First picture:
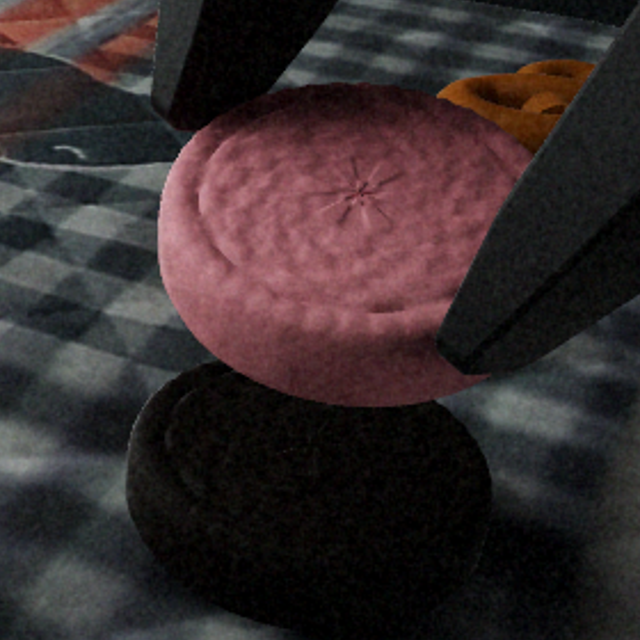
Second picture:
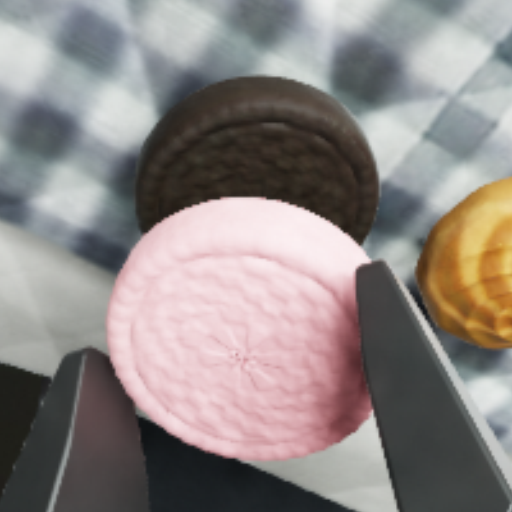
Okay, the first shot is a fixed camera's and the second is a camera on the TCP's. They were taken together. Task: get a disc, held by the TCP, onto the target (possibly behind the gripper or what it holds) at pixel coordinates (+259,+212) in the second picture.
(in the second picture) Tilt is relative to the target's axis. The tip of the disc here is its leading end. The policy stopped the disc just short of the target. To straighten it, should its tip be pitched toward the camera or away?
Its tip should be pitched toward the camera.

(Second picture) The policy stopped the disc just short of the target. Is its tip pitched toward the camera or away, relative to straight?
Its tip is pitched away from the camera.

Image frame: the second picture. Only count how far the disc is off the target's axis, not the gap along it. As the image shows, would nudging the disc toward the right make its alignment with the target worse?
No

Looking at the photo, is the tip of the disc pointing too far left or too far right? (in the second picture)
It's pointing too far right.

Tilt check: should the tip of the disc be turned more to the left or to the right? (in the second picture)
left
